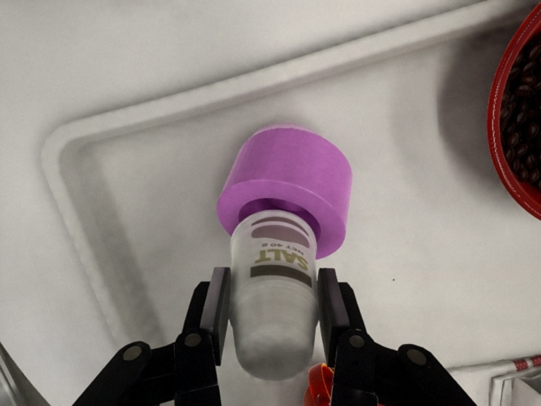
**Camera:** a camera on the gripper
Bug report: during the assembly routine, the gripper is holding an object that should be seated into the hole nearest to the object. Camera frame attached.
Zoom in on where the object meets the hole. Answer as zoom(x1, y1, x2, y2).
zoom(130, 146, 390, 406)
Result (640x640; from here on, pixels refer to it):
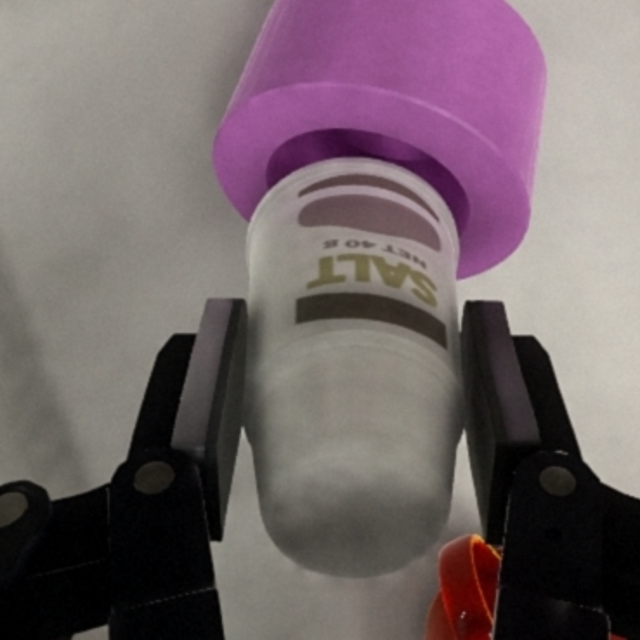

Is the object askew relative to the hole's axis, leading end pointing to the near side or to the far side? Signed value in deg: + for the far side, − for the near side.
25

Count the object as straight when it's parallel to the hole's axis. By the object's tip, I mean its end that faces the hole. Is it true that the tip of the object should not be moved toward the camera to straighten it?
No

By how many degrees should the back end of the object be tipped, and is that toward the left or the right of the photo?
9°, toward the left.
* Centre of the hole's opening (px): [365, 198]
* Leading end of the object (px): [352, 248]
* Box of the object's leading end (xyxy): [246, 155, 457, 331]
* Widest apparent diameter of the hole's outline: 209 px
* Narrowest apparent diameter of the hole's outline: 120 px
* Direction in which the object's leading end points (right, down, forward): [0.00, -0.46, 0.89]
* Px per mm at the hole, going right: 4.5
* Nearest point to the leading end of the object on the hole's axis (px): [352, 246]
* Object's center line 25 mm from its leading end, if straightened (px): [323, 352]
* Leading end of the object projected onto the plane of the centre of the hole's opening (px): [365, 200]
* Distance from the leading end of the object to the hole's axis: 1 mm
